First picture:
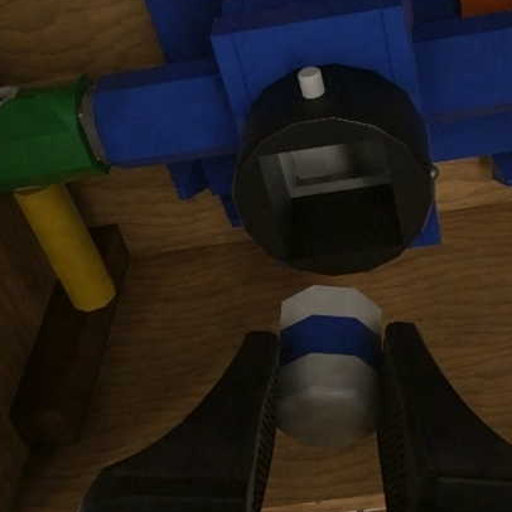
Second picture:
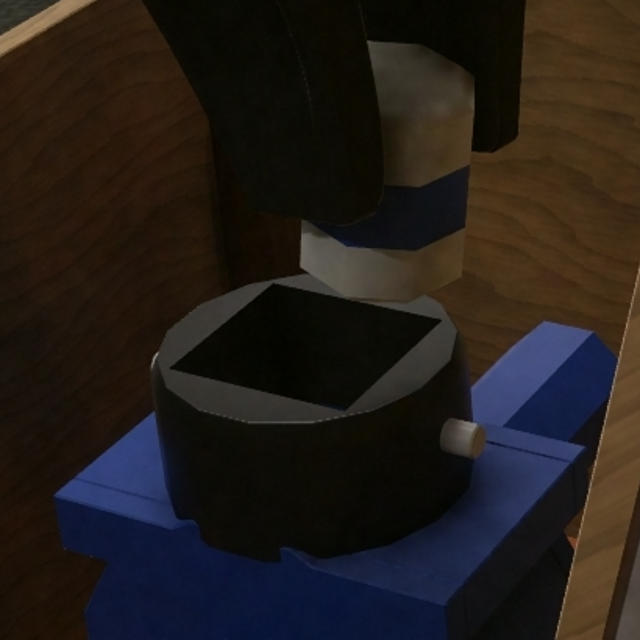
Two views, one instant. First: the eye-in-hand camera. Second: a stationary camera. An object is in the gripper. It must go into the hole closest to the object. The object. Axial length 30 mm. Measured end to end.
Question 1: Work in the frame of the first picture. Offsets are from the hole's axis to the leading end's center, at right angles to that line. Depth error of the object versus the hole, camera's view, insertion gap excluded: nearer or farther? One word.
farther
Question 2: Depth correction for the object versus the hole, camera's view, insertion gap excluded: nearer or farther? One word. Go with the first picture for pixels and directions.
nearer
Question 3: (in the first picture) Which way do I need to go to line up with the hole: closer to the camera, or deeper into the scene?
Closer to the camera.
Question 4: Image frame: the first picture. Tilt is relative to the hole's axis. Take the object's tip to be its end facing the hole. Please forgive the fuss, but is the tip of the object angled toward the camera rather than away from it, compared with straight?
Yes
